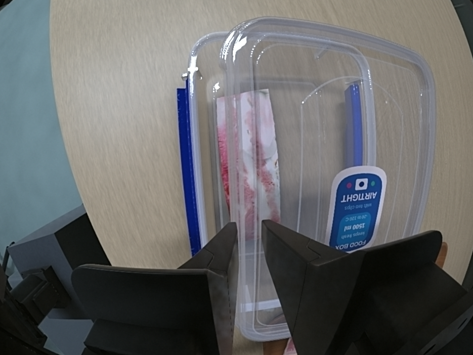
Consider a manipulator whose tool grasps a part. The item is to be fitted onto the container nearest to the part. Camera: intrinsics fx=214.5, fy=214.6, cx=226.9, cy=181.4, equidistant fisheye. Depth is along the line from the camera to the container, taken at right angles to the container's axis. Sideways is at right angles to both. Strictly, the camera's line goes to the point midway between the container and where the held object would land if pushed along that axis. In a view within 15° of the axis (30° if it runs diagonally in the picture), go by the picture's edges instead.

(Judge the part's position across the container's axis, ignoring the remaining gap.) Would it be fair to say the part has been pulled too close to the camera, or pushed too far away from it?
pushed
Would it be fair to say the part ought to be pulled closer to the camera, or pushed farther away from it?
pulled
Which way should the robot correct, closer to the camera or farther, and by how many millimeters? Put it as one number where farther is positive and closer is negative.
-25.0 mm
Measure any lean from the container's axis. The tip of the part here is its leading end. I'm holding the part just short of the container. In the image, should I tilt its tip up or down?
Down
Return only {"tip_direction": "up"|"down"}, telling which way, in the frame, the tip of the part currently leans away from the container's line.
{"tip_direction": "up"}
